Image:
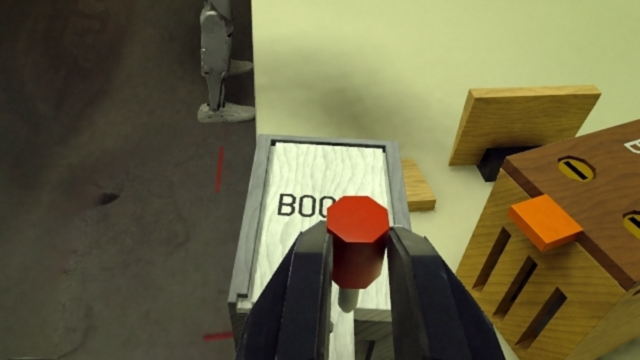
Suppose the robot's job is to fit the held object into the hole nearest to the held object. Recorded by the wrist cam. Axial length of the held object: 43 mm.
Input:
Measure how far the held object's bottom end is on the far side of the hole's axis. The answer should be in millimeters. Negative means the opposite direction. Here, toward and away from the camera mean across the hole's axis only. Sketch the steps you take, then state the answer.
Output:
Lower end at x=346, y=309, hole at x=324, y=325
Gap along the axis ≈ 30.0 mm
Pushed straight in, it lands at x=339, y=353
Its miss has a component of 25.7 px to the near side
Scale that way ≈ 2.6 px/mm
Offset = 25.7 / 2.6 = 9.9 mm
Answer: -9.9
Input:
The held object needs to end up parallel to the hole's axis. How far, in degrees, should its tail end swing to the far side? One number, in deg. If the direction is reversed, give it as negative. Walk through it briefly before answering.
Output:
If it were straight, the held object would be seen about 31° from end-on
It's seen about 30° from end-on
Its tail end leans 31 - 30 = 1° to the near side, so its lower end points to the far side
Answer: 1
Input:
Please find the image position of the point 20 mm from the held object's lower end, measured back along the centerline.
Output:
x=351, y=271
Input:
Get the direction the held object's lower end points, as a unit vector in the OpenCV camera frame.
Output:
[-0.02, 0.71, 0.70]
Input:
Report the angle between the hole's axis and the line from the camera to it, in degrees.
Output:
29
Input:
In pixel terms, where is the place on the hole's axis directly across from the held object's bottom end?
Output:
x=329, y=278
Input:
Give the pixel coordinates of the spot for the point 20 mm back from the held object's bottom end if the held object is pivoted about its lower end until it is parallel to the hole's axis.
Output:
x=353, y=271
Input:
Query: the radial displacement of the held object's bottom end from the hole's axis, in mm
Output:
11.9
